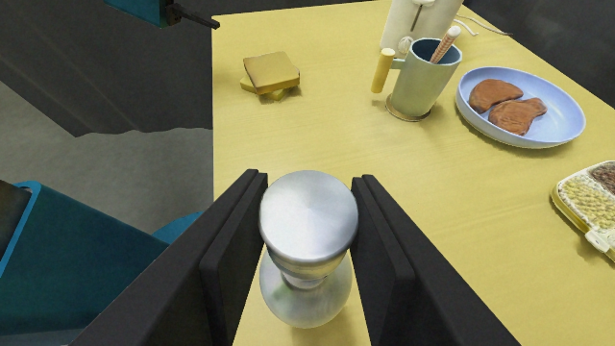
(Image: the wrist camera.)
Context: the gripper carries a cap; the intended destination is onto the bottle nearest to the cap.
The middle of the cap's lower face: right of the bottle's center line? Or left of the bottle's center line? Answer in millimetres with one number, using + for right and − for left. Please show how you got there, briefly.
Lower end at (307, 237), bottle at (305, 252)
Gap along the axis ≈ 26.0 mm
Pushed straight on, it lands at (306, 252)
Its miss has a component of 0.8 px right
Scale that way ≈ 2.15 px/mm
Offset = 0.8 / 2.15 = 0.4 mm
Final answer: 0.4
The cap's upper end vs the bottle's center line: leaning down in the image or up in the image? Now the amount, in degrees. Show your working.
Lower end at (307, 237)
20 mm back along its center line: (308, 212)
If it were straight, that would be at (307, 217)
The difference has a component of 5.5 px up in the image
At about 3.33 px/mm, that's 5.5 / 3.33 = 1.7 mm
Its upper end leans asin(1.7 / 20) = 5° that way, so its lower end points down in the image
Final answer: up, 5°
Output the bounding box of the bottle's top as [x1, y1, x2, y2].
[276, 224, 335, 284]
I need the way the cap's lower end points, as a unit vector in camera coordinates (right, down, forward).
[-0.02, 0.60, 0.80]
